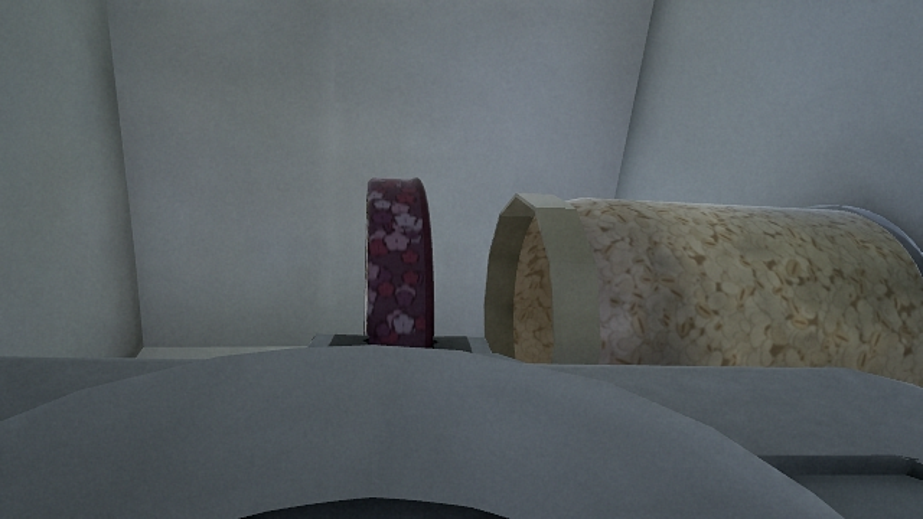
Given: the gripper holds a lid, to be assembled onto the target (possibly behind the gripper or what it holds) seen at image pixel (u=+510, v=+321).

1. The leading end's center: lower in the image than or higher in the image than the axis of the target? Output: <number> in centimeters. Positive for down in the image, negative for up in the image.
0.1
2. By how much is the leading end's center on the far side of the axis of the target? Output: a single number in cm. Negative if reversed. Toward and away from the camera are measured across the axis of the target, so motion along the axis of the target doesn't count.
0.0
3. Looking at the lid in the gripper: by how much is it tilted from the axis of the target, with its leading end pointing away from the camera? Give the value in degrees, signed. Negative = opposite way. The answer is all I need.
-1
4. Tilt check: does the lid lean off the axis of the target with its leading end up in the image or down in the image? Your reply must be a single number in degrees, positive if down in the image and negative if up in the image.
-1
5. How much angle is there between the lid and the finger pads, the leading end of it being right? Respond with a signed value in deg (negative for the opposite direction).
85
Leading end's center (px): [416, 322]
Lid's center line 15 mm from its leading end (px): [374, 322]
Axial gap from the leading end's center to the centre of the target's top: 3.5 cm
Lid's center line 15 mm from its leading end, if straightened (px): [374, 321]
